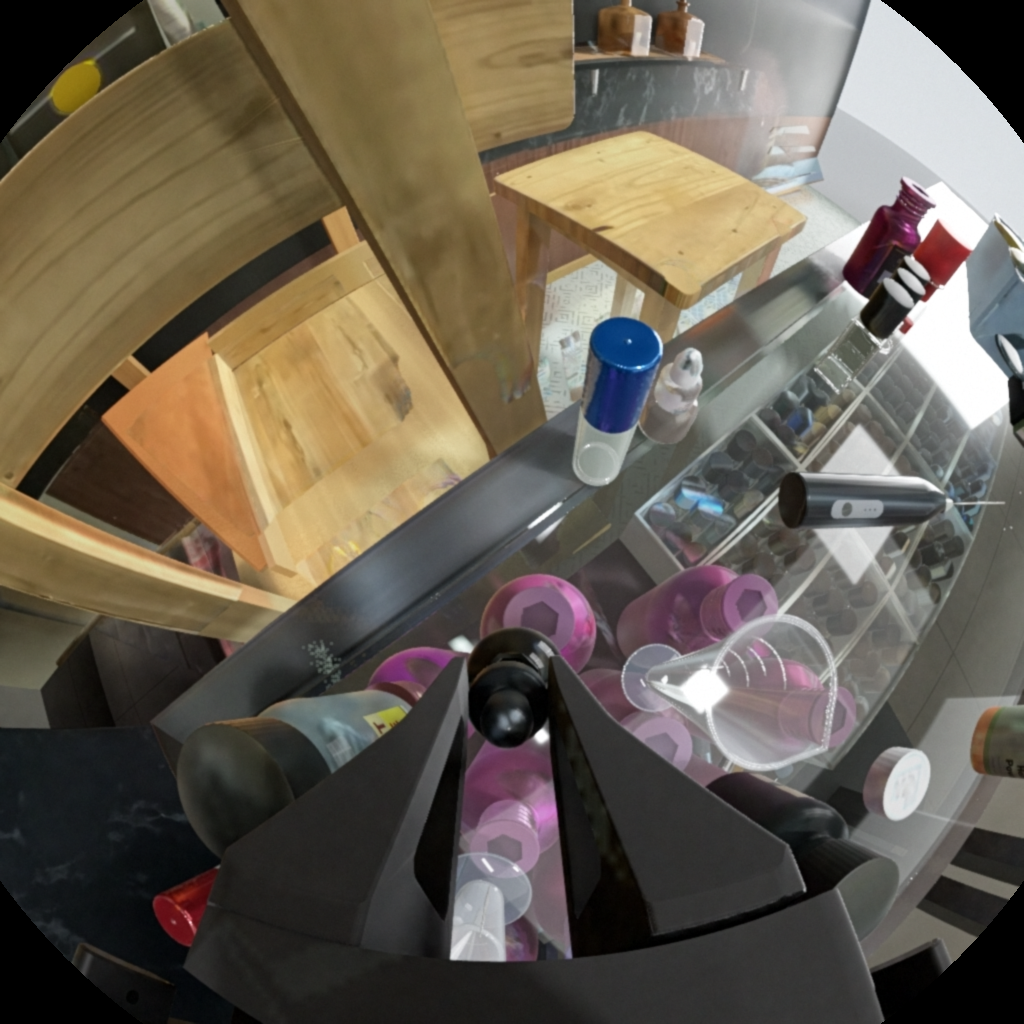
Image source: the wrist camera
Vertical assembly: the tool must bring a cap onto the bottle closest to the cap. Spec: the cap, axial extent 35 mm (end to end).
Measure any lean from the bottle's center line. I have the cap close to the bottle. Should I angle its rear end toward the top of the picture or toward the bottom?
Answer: Top

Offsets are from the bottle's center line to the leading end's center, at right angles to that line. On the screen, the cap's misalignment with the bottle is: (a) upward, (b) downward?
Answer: (b) downward

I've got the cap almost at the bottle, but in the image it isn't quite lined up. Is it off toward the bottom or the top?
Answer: bottom

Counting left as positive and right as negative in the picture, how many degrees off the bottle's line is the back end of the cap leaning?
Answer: -3°

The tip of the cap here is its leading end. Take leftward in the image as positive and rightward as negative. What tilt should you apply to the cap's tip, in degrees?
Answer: -3°

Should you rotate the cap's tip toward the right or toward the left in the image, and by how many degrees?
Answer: Toward the right, 3°
